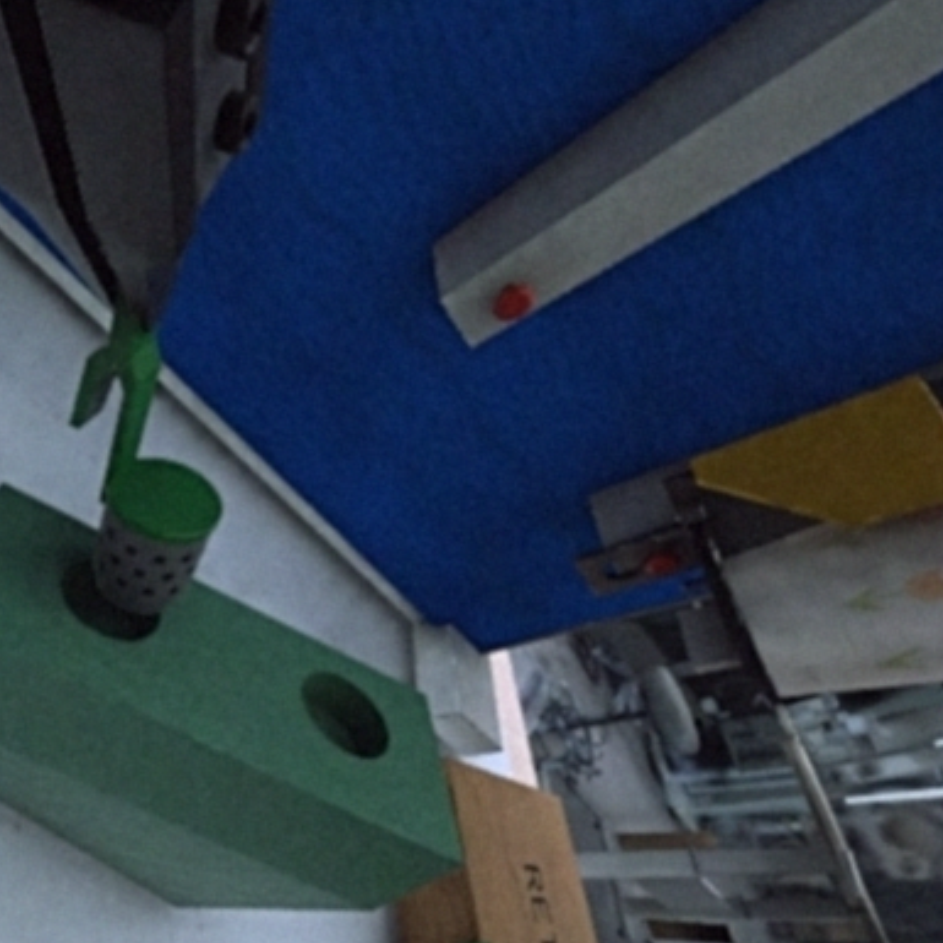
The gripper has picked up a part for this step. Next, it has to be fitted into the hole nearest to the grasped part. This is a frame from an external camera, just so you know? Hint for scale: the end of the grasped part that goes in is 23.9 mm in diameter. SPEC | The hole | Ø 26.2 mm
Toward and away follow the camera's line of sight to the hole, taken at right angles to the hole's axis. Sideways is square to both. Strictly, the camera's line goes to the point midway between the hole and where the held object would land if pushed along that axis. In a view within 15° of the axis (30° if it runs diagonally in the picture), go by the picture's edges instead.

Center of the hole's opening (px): (111, 598)
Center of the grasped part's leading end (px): (136, 582)
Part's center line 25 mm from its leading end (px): (162, 503)
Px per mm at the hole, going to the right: 4.2
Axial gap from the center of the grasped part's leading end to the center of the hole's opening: 2.7 mm
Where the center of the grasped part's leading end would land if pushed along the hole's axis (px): (132, 590)

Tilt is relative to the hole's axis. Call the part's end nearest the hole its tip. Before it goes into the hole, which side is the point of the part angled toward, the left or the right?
It's angled toward the right.

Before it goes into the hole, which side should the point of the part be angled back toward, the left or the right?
It should be angled back toward the left.

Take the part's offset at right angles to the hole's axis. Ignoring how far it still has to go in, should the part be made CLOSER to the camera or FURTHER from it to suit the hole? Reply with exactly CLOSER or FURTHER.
CLOSER

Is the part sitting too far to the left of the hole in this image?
No

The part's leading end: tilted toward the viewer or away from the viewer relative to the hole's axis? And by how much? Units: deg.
9.6 degrees away
